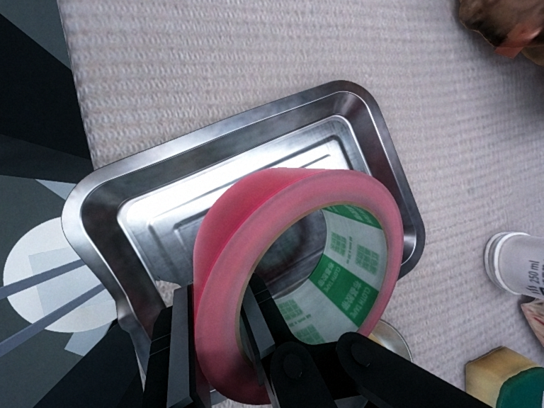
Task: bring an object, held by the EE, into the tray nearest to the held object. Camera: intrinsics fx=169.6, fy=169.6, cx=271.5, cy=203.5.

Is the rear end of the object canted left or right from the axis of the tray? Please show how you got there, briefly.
Leading end at (279, 247)
30 mm back along its center line: (308, 274)
If it were straight, that would be at (295, 263)
The difference has a component of 14.0 px right
At about 1.98 px/mm, that's 14.0 / 1.98 = 7.1 mm
Its rear end leans asin(7.1 / 30) = 14° that way, so its leading end points left
=> right
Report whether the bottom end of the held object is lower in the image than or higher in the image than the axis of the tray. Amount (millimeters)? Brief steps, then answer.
Leading end at (279, 247), tray at (282, 229)
Gap along the axis ≈ 25.6 mm
Pushed straight in, it lands at (272, 239)
Its miss has a component of 9.4 px down in the image
Scale that way ≈ 1.25 px/mm
Offset = 9.4 / 1.25 = 7.5 mm
=> lower, 7.5 mm
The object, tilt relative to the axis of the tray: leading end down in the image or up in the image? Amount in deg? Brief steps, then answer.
Leading end at (279, 247)
30 mm back along its center line: (308, 274)
If it were straight, that would be at (295, 263)
The difference has a component of 12.8 px down in the image
At about 2.08 px/mm, that's 12.8 / 2.08 = 6.2 mm
Its rear end leans asin(6.2 / 30) = 12° that way, so its leading end points up in the image
=> up, 12 degrees
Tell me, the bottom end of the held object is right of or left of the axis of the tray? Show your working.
Leading end at (279, 247), tray at (282, 229)
Gap along the axis ≈ 25.6 mm
Pushed straight in, it lands at (272, 239)
Its miss has a component of 10.9 px left
Scale that way ≈ 1.22 px/mm
Offset = 10.9 / 1.22 = 8.9 mm
=> left
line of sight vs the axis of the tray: 17 degrees
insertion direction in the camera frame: [-0.20, -0.01, 0.98]
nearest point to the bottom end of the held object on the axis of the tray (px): (293, 235)
